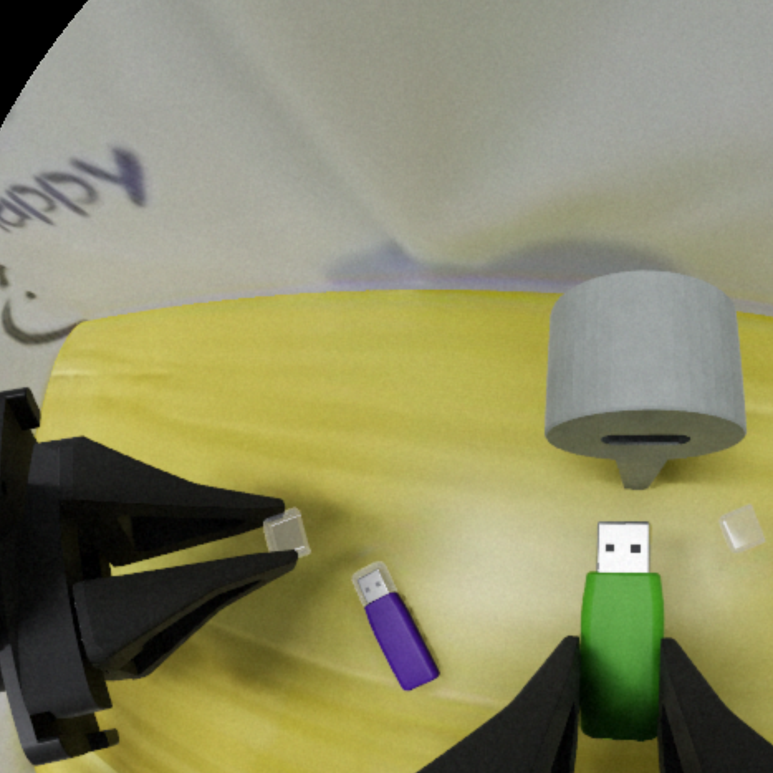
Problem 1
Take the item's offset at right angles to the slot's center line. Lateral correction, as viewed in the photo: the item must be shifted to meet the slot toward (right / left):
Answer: Right
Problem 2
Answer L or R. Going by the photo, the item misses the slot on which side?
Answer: L
